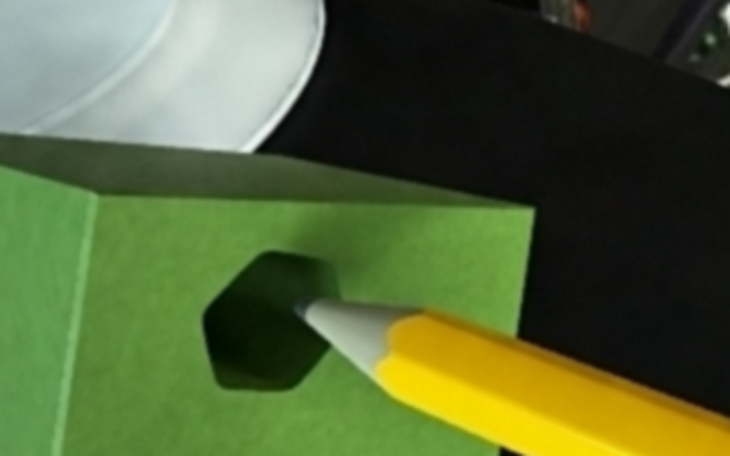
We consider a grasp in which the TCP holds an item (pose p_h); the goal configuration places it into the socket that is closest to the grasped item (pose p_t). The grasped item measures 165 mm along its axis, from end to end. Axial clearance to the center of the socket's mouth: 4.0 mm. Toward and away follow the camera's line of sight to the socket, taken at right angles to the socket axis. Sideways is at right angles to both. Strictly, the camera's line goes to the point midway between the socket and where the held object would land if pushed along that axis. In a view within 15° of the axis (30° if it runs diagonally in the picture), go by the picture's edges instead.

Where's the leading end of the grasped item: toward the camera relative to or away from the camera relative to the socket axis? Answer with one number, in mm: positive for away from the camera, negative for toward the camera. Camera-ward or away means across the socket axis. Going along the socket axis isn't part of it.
-1.7

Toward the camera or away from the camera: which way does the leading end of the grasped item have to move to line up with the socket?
Away

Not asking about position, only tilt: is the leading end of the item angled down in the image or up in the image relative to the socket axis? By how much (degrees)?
Up, 3°

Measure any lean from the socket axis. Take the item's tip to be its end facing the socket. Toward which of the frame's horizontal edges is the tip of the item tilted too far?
Toward the top edge

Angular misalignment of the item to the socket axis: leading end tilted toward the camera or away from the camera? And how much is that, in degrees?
Toward, 5°
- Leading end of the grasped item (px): [300, 304]
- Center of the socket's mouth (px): [278, 322]
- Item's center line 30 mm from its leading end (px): [567, 413]
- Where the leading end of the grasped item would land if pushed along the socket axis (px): [273, 295]
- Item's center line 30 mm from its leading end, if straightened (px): [556, 388]
